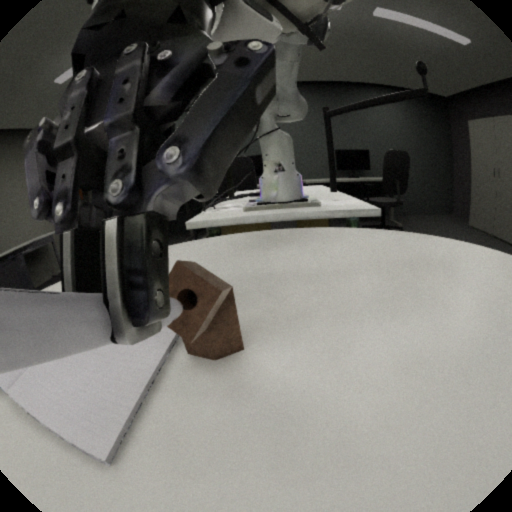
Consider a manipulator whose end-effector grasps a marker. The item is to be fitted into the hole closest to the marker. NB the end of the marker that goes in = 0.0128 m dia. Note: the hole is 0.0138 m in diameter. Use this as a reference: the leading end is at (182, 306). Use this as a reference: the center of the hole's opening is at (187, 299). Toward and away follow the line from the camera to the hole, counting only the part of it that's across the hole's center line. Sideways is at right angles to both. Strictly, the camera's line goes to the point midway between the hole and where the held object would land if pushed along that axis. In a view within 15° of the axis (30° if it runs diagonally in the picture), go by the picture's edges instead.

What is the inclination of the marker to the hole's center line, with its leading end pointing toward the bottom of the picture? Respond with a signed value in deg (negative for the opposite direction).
5.1
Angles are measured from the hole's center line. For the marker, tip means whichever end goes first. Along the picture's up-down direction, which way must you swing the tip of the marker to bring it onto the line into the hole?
Upward
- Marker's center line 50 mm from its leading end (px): (133, 314)
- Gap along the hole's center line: 11.1 mm
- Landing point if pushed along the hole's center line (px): (188, 304)
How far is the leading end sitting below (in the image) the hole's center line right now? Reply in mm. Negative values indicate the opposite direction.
3.0
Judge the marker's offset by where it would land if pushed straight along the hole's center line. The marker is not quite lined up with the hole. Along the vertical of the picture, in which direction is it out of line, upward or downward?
Downward
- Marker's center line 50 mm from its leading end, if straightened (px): (136, 325)
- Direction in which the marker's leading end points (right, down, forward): [0.09, 0.14, 0.99]
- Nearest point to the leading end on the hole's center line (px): (180, 301)
